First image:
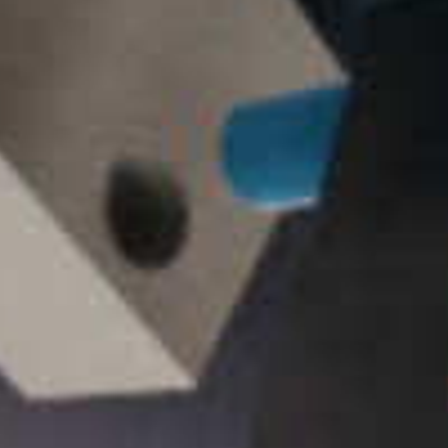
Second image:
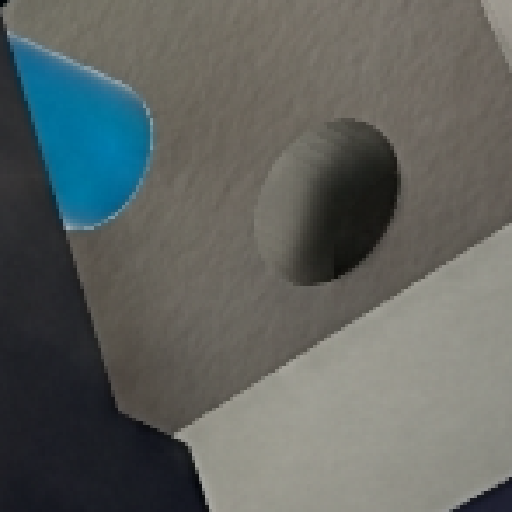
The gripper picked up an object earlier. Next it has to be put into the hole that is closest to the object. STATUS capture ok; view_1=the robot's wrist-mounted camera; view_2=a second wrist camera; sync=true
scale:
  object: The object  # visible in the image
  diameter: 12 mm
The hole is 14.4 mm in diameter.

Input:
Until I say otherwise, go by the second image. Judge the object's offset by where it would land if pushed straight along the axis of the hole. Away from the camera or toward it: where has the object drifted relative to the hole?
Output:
Away from it

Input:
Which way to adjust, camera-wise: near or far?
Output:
Near.

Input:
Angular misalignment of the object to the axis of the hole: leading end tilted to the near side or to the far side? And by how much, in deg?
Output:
Far side, 3°

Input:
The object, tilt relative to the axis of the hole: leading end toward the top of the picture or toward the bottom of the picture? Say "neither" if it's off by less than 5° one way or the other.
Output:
neither

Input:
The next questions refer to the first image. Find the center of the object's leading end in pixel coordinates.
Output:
(256, 155)

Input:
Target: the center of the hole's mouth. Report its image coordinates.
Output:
(147, 210)

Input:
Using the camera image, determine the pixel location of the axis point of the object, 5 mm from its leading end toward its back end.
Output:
(291, 148)

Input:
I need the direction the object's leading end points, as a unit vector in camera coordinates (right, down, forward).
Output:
[-0.78, 0.14, 0.61]

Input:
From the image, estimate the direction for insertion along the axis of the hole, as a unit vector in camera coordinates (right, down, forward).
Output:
[-0.82, 0.17, 0.55]

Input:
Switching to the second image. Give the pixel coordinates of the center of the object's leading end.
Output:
(96, 156)

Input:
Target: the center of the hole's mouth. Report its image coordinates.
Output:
(324, 201)

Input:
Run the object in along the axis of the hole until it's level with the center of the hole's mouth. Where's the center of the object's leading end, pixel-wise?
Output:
(275, 249)

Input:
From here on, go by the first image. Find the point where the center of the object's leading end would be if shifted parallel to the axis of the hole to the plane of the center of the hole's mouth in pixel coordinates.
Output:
(115, 183)

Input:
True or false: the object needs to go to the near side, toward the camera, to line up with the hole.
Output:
False

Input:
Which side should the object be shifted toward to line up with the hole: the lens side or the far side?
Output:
the far side
